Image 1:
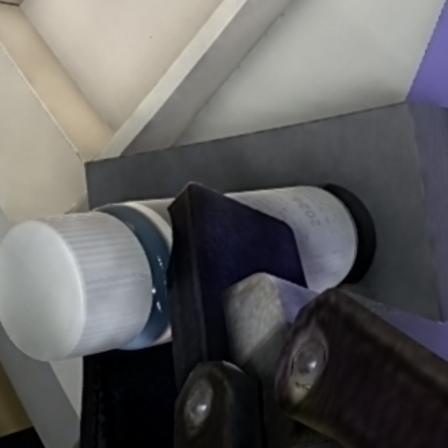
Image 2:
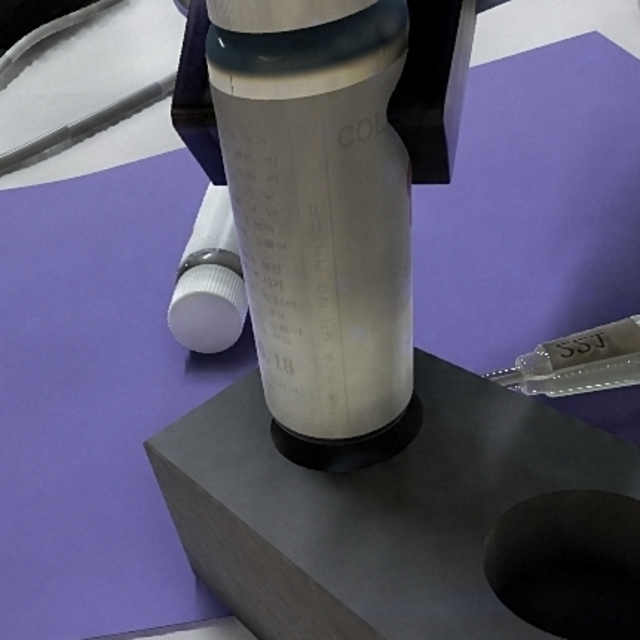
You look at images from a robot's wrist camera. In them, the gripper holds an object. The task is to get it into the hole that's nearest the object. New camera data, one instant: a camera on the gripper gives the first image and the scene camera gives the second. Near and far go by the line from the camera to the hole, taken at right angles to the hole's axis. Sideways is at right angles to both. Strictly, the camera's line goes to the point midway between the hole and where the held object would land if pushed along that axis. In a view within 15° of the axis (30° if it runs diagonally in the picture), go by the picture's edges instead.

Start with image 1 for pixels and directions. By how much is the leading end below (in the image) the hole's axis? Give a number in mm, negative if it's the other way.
-1
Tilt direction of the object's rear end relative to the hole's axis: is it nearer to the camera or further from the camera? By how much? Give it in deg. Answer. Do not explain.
6° further
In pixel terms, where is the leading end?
(312, 238)
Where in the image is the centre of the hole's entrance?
(322, 239)
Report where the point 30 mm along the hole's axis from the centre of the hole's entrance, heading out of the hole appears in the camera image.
(259, 254)
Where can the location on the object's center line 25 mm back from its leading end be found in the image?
(247, 253)
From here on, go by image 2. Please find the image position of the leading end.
(338, 398)
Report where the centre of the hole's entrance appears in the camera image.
(344, 419)
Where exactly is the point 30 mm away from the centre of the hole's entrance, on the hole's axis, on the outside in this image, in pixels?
(316, 267)
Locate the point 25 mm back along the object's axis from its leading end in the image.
(327, 276)
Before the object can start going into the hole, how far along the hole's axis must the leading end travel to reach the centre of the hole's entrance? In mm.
5 mm
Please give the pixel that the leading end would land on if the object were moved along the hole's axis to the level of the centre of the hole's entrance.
(342, 420)
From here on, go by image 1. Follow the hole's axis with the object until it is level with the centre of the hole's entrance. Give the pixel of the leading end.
(321, 236)
